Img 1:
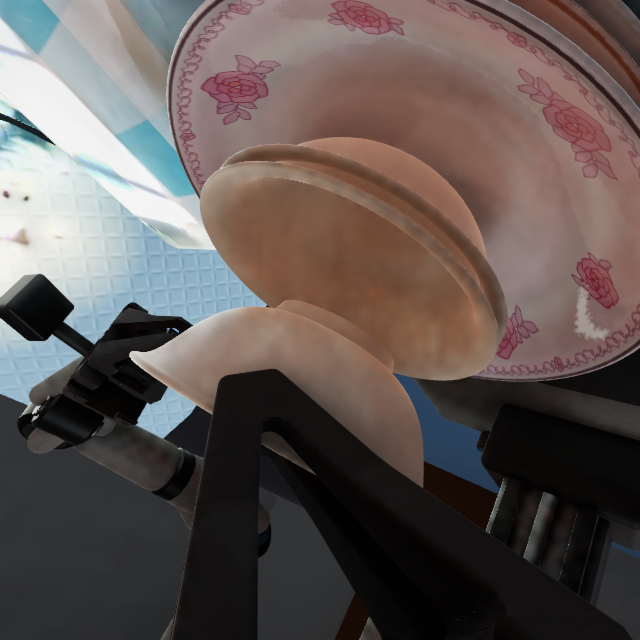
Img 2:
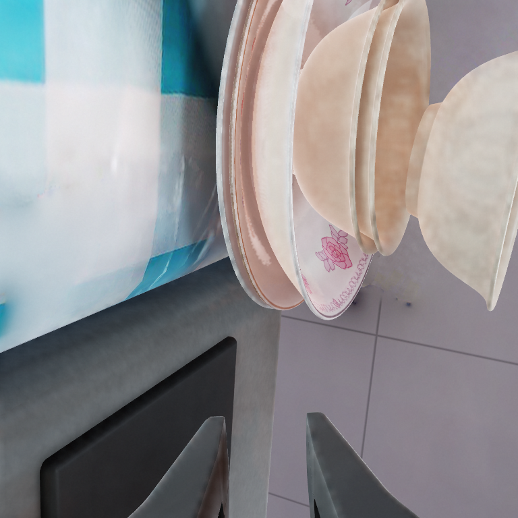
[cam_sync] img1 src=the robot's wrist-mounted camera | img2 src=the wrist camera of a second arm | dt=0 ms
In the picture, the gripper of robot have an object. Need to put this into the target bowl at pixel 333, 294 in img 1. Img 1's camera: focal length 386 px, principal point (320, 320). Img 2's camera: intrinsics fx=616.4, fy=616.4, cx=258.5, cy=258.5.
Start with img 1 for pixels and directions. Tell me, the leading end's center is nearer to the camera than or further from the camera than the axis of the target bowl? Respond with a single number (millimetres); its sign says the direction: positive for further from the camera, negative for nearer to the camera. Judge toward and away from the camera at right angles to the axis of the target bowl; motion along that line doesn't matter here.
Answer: 11

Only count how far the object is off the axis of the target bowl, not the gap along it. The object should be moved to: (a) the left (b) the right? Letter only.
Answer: a

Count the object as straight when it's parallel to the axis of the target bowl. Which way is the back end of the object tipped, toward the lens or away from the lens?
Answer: Away from the lens

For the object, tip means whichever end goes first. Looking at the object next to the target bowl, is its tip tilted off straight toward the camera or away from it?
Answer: Its tip is tilted off toward the camera.
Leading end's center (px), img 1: (336, 335)
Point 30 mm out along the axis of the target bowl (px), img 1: (291, 363)
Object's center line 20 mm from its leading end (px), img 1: (311, 380)
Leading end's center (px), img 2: (421, 160)
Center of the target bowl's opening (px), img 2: (405, 126)
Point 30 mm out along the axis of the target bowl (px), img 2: (475, 130)
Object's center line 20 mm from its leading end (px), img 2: (467, 167)
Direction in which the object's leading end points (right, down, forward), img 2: [-0.89, -0.22, 0.40]
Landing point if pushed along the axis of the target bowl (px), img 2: (400, 158)
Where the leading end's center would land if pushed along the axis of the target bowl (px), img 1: (347, 315)

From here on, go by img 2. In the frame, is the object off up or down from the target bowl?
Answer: down

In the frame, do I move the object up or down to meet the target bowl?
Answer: up
